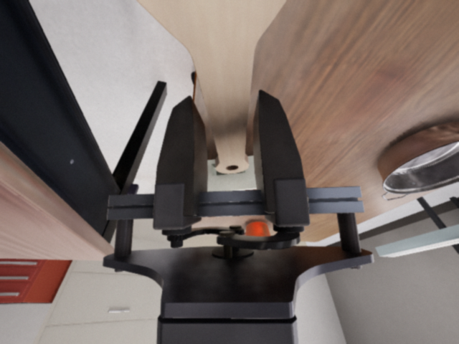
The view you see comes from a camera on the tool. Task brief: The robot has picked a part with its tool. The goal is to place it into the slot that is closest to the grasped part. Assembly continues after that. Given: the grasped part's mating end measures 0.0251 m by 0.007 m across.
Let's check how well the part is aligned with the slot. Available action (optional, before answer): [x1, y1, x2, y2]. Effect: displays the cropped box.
[180, 80, 290, 190]
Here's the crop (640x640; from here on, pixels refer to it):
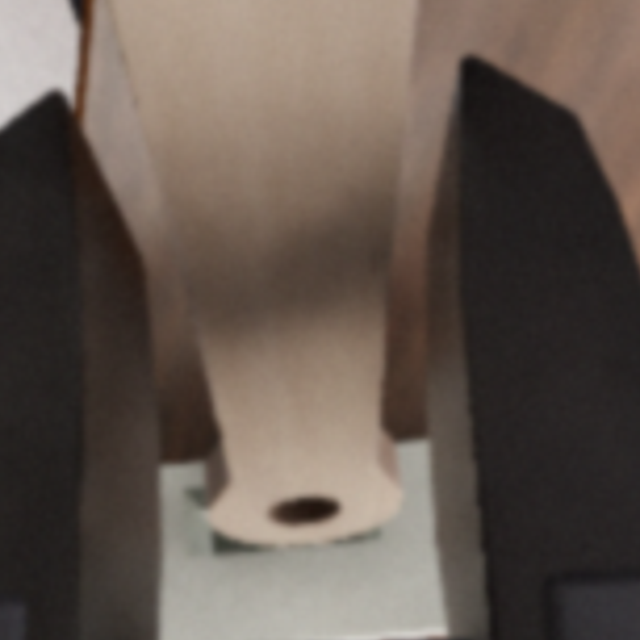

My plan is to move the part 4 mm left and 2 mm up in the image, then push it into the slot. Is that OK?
No. Tilt the part's tail end 13.4° down in the image, pivoting on its leading end. Then make that move, and push it straight in.

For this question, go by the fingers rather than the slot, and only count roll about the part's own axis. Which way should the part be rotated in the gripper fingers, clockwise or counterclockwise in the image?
Clockwise

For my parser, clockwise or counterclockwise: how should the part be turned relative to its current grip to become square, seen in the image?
clockwise

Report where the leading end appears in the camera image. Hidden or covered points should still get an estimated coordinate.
(306, 521)

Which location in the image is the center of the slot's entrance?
(281, 513)

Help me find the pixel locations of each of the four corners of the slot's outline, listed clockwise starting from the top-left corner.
(182, 488), (374, 470), (381, 539), (187, 557)

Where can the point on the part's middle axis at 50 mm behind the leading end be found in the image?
(290, 331)

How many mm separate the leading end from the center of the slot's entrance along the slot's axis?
Unclear from nearly end-on: roughly 0 to 10 mm. A look from the side would settle it.

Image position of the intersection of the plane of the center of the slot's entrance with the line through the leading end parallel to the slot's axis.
(306, 526)
